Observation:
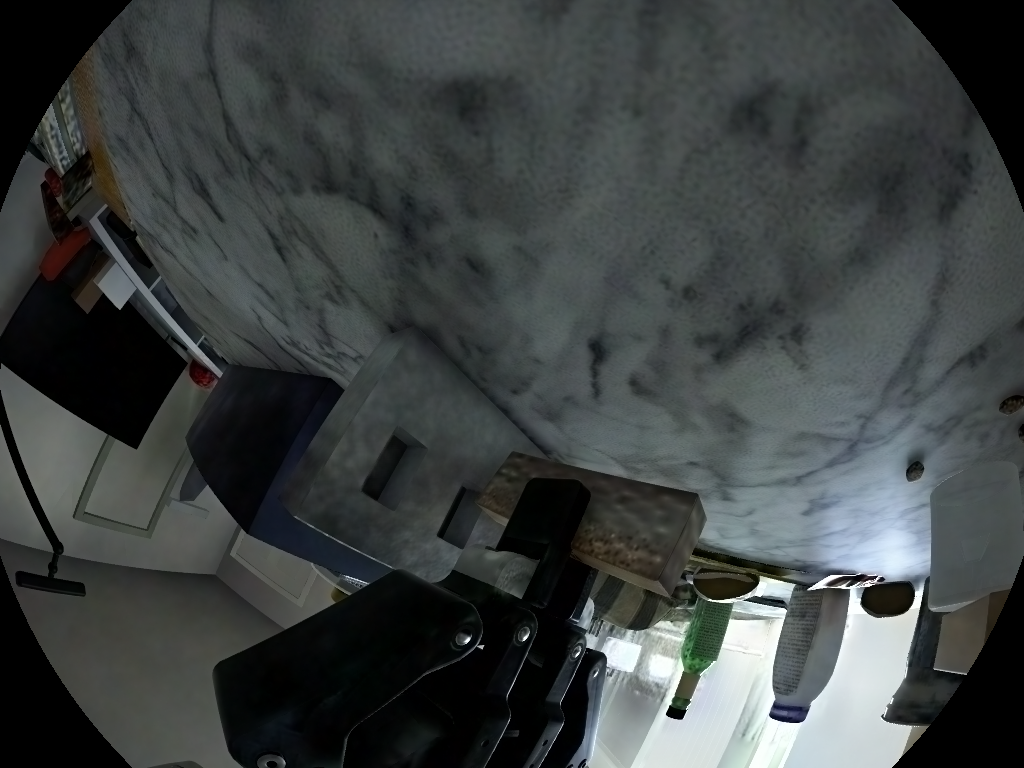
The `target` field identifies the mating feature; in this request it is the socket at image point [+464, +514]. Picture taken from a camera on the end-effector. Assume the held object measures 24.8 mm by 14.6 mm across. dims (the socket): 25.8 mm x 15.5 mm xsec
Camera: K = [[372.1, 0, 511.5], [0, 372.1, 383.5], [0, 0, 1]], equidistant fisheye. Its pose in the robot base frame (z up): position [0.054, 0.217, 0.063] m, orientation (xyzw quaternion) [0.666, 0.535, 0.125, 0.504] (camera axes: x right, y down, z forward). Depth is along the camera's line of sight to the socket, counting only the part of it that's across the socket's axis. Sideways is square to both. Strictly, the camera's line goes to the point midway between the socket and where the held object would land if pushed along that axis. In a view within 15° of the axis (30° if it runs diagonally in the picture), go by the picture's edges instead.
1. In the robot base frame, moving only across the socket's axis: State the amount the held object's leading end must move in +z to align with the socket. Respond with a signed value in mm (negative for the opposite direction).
15

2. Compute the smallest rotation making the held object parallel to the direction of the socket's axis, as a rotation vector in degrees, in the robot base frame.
[-8, -2, -4]

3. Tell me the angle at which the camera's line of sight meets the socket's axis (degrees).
42 degrees

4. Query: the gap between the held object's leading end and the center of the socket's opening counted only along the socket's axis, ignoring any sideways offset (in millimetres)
12 mm

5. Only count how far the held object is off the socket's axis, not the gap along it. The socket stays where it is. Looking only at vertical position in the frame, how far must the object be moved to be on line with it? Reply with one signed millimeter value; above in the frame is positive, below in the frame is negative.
-15 mm

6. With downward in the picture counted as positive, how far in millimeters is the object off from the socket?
-15 mm

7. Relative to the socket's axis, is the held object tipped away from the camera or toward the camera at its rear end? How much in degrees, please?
Toward, 6 degrees

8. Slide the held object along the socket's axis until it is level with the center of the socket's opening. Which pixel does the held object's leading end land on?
(483, 482)

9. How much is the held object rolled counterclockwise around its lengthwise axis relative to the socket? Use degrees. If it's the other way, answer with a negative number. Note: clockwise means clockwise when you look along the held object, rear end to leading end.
-7

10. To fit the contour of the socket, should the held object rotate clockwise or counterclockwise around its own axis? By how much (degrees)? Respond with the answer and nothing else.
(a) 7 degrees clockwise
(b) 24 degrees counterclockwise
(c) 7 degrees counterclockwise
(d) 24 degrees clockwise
c

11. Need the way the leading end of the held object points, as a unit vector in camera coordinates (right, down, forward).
[-0.62, -0.03, 0.78]

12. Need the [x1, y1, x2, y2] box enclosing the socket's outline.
[435, 476, 489, 550]

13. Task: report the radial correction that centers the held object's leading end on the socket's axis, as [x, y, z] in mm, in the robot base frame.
[-2.1, -0.5, 15.4]

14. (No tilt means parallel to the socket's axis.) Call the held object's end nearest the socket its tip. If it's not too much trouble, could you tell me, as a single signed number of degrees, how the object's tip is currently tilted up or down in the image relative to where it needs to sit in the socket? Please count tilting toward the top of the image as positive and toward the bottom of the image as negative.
+7°

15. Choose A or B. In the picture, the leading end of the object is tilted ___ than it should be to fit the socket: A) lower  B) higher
B

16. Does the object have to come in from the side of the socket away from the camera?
Yes

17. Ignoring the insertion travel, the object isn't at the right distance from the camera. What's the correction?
Bring it closer to the camera.

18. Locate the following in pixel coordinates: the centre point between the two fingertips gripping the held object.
(574, 498)

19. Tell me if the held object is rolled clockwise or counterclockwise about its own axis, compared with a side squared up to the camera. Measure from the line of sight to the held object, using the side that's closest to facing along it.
Clockwise

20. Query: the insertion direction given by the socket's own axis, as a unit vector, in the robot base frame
[0.23, -0.97, 0.00]

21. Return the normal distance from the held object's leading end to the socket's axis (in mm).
16 mm

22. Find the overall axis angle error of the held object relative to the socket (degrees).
9 degrees
